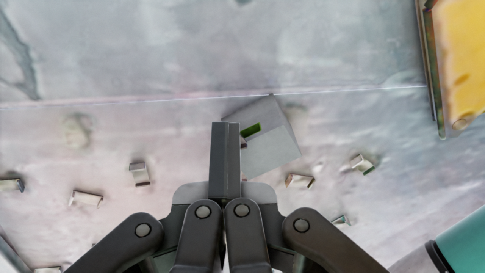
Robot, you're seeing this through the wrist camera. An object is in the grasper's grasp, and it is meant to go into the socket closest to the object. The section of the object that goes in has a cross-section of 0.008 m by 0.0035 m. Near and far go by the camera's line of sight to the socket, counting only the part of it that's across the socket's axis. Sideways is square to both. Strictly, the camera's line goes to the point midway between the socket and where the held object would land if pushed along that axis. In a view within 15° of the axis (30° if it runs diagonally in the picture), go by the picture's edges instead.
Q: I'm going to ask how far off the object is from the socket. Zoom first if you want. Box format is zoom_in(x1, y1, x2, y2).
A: zoom_in(200, 100, 300, 200)
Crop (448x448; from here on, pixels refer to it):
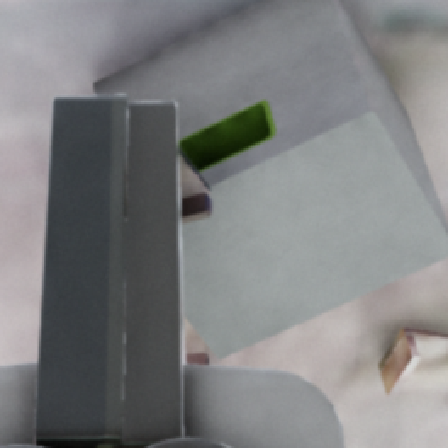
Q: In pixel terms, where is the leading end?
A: [176, 211]
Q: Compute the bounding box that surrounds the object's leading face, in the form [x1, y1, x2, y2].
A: [139, 187, 213, 235]
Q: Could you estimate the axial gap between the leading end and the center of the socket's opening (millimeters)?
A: 2
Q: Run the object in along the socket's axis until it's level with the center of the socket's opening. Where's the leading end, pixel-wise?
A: [184, 222]
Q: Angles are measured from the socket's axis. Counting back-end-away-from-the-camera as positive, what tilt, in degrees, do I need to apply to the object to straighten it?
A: 8 degrees
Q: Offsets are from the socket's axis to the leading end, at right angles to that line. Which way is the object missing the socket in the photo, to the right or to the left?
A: It's missing it to the left.
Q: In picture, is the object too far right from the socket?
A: No
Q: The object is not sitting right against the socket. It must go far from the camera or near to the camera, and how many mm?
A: Far from the camera, by 7 mm.
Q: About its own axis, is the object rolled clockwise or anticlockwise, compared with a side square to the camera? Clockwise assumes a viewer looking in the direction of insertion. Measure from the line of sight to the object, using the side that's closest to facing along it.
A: clockwise
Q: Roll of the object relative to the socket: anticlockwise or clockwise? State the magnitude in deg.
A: 13° clockwise
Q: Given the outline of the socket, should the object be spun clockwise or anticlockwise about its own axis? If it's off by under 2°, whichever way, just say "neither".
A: anticlockwise
